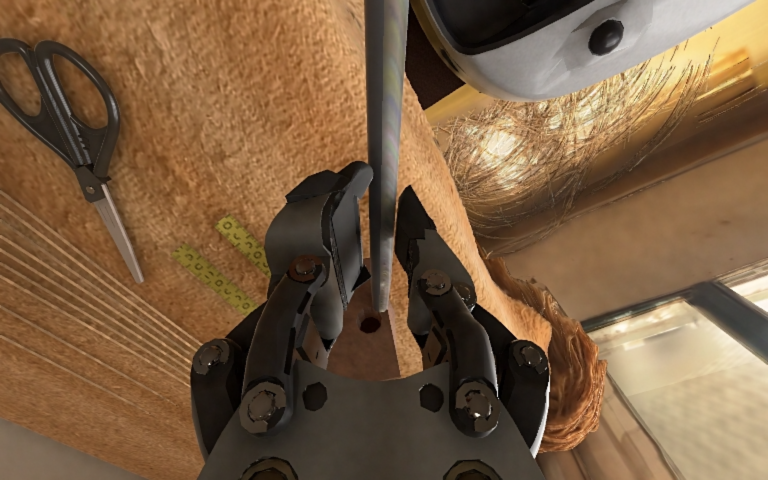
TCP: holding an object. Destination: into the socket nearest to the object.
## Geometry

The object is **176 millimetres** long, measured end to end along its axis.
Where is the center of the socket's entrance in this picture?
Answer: [368, 320]
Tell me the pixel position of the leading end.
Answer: [380, 305]
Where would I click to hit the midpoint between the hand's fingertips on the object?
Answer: [383, 200]
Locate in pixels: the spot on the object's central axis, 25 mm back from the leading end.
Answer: [380, 282]
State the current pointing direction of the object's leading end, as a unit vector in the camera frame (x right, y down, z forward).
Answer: [-0.02, 0.70, 0.72]
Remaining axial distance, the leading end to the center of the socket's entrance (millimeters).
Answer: Can't tell exactly when looking along the axis: about 0 to 15 mm. A side view would help.
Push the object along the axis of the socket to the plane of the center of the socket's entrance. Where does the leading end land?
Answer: [380, 306]
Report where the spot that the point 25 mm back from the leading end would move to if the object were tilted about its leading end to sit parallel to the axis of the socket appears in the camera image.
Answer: [380, 295]
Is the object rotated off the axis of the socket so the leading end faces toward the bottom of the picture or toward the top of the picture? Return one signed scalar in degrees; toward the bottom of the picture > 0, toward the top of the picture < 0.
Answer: +19
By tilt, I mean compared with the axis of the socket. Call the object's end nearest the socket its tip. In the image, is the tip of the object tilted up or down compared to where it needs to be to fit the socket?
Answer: down
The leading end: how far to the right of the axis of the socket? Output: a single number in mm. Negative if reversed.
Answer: +7
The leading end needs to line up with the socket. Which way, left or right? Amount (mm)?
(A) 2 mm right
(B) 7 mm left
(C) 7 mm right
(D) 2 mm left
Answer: B
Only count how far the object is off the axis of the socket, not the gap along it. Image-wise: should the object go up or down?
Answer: Down
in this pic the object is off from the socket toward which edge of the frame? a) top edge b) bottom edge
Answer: a
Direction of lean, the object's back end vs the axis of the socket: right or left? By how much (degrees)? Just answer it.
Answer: 1 degree right
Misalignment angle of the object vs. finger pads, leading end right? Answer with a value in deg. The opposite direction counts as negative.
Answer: -1
